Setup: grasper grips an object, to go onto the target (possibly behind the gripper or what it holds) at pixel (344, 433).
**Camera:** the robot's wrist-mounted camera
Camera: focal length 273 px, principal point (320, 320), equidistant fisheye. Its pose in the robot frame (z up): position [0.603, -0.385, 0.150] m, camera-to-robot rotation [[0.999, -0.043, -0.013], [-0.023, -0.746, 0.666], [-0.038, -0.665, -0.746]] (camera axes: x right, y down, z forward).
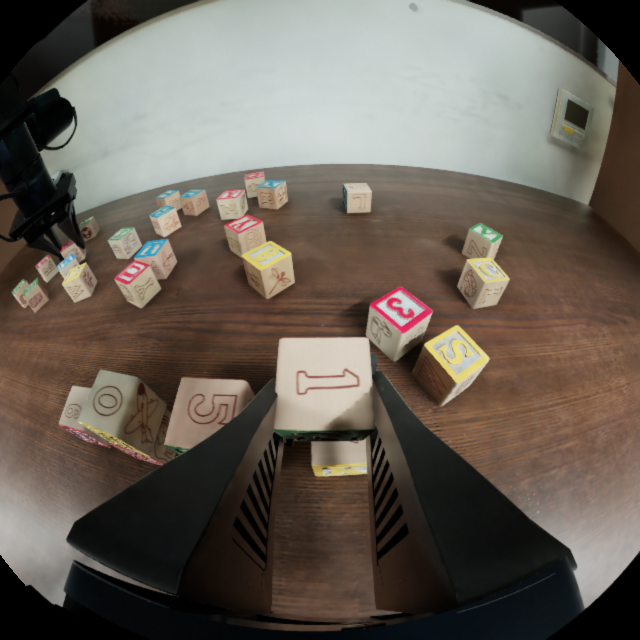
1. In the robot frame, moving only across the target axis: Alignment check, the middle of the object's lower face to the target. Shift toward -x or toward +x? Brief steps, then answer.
Move to the right ≈ 8.7 mm, along [1.00, -0.08, 0.00]
Move further from the camera ≈ -5.8 mm, along [0.08, 1.00, 0.00]
x: 8.7 × 1.0 + -5.8 × 0.08 = 8.2 mm
So: +x

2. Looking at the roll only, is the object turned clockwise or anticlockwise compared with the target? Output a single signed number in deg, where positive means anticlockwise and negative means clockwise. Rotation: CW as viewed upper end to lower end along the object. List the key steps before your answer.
Across its lower end, its midline runs from (288, 404) to (361, 403)
Matched to the target, that would run from (288, 405) to (361, 402)
So it's rolled about 2° clockwise
So: -2

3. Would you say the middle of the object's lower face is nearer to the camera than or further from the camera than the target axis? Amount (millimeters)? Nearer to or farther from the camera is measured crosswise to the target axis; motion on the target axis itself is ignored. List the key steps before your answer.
Lower end at (324, 404), target at (344, 433)
Gap along the axis ≈ 18.7 mm
Pushed straight on, it lands at (325, 420)
Its miss has a component of 11.9 px further from the camera
Scale that way ≈ 2.05 px/mm
Offset = 11.9 / 2.05 = 5.8 mm
So: 5.8 mm further

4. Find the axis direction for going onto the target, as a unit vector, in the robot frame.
[0.00, 0.00, -1.00]

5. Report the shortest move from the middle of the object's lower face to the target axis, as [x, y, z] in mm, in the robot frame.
[8.2, -6.5, 0.0]

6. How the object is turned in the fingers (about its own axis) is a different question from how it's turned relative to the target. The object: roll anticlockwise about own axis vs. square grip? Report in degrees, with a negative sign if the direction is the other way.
-1

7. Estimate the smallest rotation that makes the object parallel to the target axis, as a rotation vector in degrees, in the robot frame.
[-11, 0, 0]

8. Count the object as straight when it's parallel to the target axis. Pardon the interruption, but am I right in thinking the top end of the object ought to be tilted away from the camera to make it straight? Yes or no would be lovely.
Yes

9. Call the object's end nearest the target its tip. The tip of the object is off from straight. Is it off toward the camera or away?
away
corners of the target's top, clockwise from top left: (310, 404), (373, 401), (381, 462), (311, 466)
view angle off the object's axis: 13°
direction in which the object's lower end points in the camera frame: [0.03, 0.52, 0.86]
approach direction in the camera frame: [0.04, 0.66, 0.75]
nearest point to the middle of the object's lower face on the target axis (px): (346, 418)
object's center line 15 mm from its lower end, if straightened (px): (323, 387)
